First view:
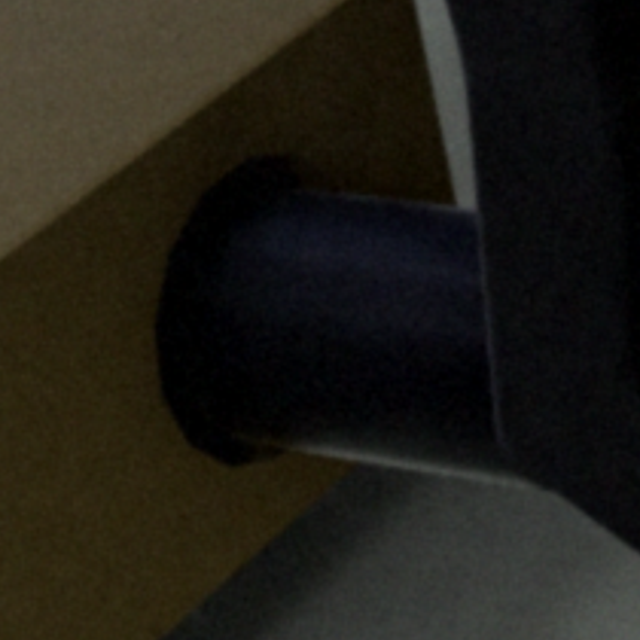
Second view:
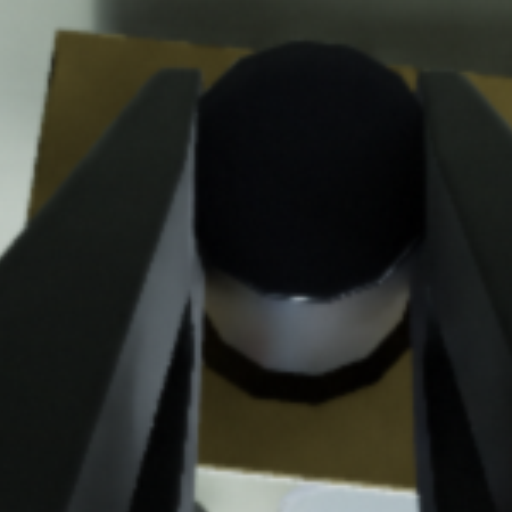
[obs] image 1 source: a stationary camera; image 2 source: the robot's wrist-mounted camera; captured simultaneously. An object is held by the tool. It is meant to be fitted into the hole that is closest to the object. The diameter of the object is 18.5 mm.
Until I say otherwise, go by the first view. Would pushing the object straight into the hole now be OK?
Yes. It's lined up and straight, so guide it straight in.
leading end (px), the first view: [264, 315]
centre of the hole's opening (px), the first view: [263, 312]
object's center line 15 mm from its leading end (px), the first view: [439, 339]
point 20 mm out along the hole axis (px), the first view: [503, 342]
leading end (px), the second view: [304, 259]
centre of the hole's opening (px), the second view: [300, 260]
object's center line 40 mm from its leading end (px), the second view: [308, 177]
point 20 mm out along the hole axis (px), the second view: [299, 226]
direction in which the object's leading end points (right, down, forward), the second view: [-0.01, 0.33, 0.94]
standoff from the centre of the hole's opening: 0.3 mm
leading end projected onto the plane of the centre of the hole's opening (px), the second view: [304, 260]
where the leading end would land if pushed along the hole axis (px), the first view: [260, 315]
